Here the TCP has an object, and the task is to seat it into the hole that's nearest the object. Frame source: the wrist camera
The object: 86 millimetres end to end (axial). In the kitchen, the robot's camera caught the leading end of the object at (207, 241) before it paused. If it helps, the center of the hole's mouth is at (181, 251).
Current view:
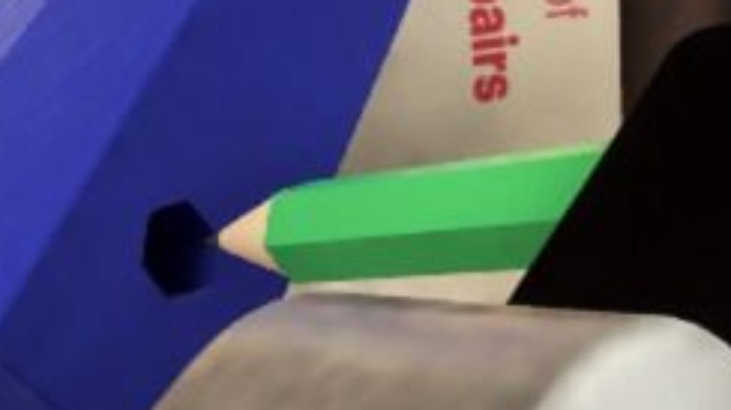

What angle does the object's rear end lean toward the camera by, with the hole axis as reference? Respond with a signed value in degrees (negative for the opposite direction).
+8.0

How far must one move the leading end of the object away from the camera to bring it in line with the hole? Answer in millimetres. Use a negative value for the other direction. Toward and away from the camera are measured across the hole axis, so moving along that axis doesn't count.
+1.8

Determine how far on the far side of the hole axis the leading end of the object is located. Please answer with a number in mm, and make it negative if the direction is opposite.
-1.8

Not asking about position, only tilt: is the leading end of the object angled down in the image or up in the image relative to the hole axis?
Up
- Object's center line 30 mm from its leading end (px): (493, 212)
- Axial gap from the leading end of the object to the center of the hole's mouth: 4.9 mm
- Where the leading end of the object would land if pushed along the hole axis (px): (164, 251)
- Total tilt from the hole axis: 9.2°
